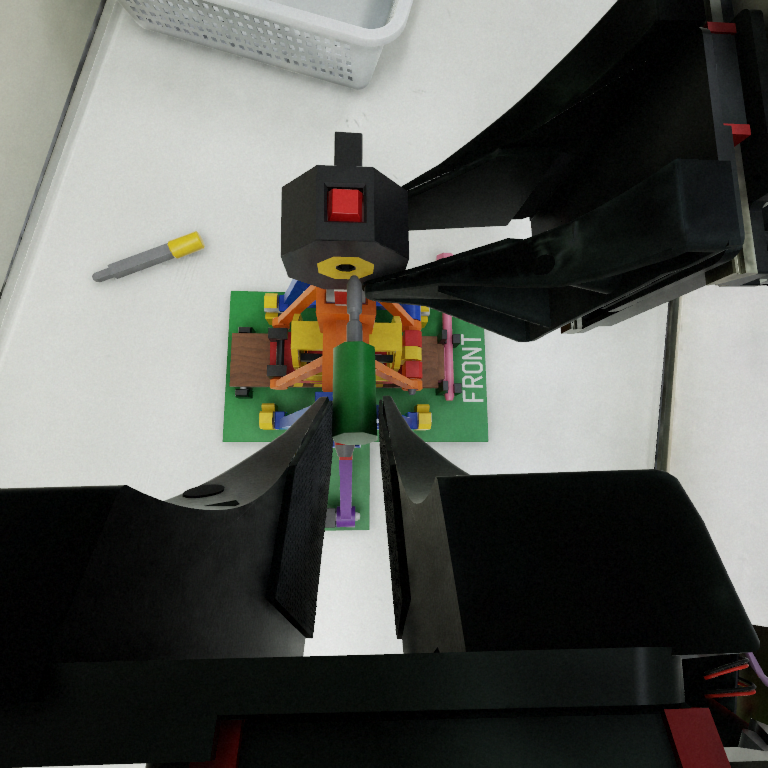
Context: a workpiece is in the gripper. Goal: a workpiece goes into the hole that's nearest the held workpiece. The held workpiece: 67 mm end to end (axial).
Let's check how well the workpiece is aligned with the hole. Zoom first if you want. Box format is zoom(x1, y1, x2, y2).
zoom(300, 240, 400, 340)
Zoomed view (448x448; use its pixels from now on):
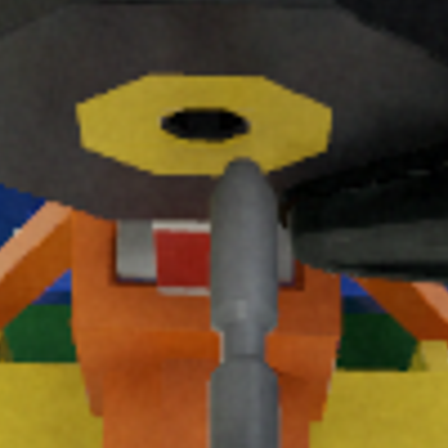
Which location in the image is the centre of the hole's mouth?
[205, 127]
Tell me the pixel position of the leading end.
[243, 165]
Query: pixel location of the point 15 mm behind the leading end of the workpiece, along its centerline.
[243, 308]
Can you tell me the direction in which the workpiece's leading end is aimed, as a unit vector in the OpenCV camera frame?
[-0.03, -0.92, 0.40]
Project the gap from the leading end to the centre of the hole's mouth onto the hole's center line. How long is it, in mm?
2.9 mm
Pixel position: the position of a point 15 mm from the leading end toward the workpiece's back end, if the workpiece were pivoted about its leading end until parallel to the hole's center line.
[245, 328]
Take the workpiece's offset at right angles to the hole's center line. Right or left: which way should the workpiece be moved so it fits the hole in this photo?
left
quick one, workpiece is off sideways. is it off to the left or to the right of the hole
to the right
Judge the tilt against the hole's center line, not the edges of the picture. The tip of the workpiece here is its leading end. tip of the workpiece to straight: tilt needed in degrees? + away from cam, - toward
-16°
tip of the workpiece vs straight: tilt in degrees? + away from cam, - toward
+16°
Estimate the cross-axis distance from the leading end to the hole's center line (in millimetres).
3.6 mm
